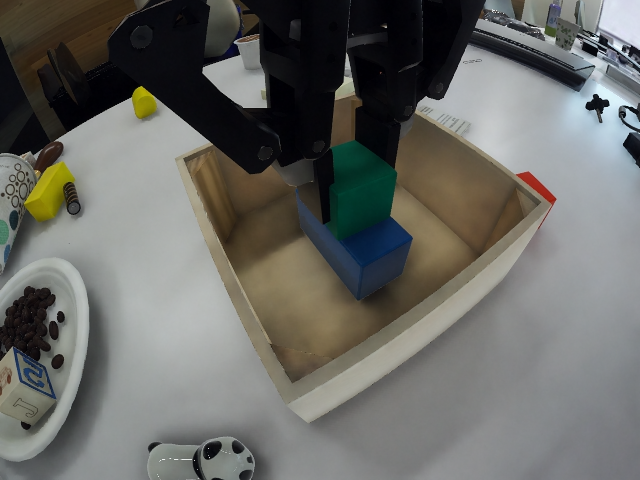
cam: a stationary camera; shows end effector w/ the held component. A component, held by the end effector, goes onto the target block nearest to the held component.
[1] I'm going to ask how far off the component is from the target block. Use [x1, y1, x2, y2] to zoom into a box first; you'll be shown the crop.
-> [240, 120, 460, 340]
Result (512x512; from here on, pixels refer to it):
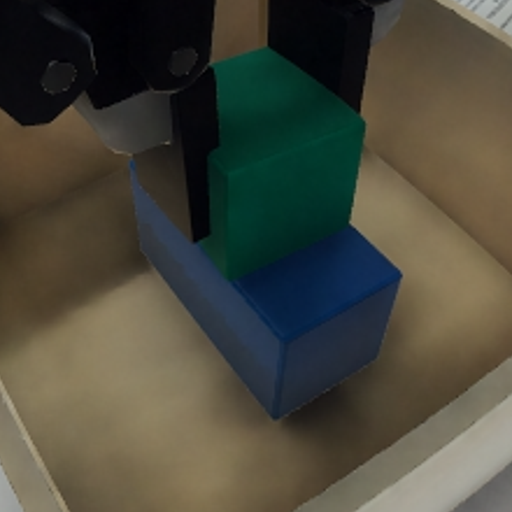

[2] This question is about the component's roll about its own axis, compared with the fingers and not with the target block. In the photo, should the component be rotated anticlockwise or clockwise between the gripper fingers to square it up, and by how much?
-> It should be rotated 5.1° anticlockwise between the fingers.

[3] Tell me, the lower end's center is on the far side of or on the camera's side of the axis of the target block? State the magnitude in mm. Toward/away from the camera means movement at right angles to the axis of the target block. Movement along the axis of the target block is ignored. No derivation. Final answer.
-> 0.6 mm to the far side

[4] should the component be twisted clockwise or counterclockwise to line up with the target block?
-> counterclockwise

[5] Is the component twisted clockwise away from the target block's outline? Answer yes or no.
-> Yes

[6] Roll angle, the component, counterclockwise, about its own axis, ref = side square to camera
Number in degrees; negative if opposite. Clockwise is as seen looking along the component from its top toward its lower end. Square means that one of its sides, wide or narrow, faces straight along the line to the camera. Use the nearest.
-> 32.1
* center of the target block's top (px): (256, 211)
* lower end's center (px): (252, 206)
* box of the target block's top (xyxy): [125, 112, 406, 345]
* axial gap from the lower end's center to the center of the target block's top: 0.7 mm
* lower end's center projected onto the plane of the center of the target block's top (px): (252, 208)
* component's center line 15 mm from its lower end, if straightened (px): (252, 151)
